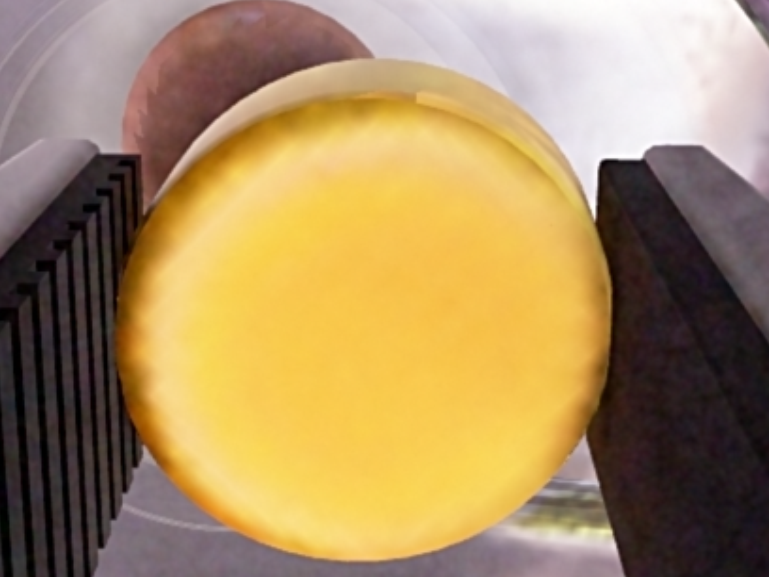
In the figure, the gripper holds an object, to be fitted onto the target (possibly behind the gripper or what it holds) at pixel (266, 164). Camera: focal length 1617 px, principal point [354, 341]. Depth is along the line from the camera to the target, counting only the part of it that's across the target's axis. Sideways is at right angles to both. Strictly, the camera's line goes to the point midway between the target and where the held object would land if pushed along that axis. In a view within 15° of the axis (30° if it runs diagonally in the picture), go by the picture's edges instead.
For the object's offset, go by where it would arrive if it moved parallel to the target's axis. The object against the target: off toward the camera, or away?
away

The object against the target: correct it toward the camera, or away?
toward the camera

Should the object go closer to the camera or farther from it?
Closer

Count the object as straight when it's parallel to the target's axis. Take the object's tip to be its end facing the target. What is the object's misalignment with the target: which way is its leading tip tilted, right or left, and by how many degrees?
Right, 8 degrees

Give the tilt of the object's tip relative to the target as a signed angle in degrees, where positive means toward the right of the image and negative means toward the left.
+8°

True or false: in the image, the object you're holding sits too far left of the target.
False

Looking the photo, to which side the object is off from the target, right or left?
Right

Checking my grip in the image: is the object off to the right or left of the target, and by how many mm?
Right, 4 mm
